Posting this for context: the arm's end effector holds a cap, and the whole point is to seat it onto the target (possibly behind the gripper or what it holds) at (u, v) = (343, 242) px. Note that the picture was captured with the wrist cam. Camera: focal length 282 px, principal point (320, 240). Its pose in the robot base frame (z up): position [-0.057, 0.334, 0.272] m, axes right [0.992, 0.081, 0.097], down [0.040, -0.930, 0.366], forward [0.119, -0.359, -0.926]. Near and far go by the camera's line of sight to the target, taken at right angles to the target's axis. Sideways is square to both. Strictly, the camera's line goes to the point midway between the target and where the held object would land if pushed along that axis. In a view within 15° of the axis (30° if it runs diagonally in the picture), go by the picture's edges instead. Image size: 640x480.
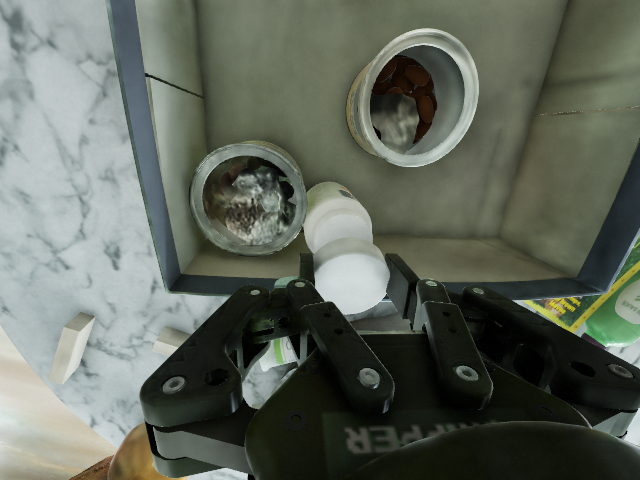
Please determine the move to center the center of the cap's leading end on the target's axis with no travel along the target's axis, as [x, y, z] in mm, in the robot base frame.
[1.8, 7.8, 0.0]
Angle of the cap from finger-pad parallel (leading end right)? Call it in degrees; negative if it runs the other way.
0
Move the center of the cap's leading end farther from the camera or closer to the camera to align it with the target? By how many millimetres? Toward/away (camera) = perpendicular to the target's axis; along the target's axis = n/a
Closer, 6 mm
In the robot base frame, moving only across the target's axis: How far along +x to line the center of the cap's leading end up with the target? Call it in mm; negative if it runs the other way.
2
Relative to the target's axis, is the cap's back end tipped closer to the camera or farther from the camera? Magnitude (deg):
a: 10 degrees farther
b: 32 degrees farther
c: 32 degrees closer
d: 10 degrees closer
a
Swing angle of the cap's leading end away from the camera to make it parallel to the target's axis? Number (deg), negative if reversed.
10
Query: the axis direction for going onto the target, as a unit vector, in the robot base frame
[0.00, 0.00, -1.00]
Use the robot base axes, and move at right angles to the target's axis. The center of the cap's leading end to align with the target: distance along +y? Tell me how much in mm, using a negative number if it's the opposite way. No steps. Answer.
8
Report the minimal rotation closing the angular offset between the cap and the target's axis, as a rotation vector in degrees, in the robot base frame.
[-11, 1, 0]
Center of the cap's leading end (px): (346, 269)
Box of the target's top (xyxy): [314, 214, 373, 268]
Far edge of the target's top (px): (354, 266)
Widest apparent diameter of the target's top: 60 px
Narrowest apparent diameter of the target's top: 54 px
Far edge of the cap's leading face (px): (358, 294)
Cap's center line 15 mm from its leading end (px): (350, 285)
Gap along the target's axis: 25 mm
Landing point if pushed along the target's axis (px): (339, 253)
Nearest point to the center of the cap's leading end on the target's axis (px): (350, 257)
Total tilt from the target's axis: 11 degrees
